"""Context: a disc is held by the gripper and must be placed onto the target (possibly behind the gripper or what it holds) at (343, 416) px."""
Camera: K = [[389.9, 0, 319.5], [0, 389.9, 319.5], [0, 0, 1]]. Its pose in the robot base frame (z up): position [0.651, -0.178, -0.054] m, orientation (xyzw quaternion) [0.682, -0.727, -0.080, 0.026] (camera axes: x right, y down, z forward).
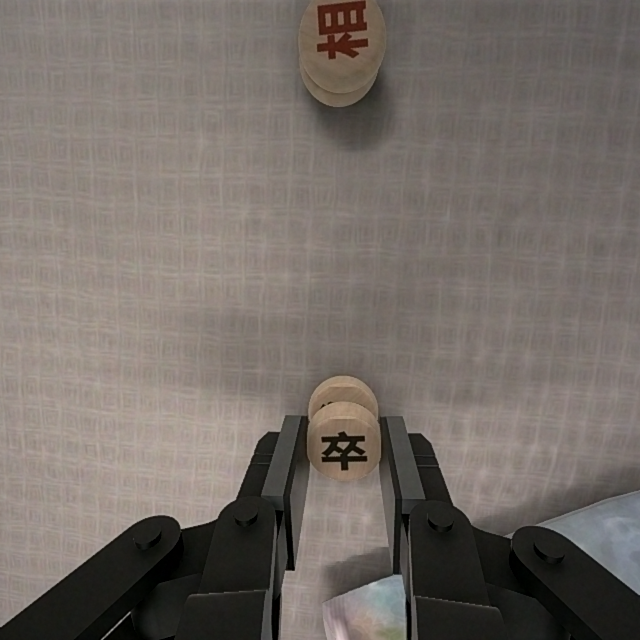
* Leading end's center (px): [344, 431]
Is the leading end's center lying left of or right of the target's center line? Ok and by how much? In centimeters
Right, 0.1 cm
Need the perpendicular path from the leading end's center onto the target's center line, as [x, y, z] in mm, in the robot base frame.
[3.2, 0.2, 0.0]
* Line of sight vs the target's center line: 22.7°
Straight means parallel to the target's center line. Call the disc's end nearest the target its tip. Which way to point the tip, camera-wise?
Away from the camera.
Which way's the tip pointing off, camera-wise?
Toward the camera.
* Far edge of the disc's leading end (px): [343, 461]
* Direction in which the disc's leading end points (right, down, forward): [0.07, -0.30, 0.95]
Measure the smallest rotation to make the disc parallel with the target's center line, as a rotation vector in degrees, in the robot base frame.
[0, 8, 0]
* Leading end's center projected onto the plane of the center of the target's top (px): [344, 425]
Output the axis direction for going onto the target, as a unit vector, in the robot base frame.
[0.00, 0.00, -1.00]
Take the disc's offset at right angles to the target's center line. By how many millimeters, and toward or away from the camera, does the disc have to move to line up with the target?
3 mm toward the camera.
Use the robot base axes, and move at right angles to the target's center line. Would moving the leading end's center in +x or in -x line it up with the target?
+x
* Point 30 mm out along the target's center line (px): [341, 461]
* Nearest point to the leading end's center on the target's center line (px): [342, 422]
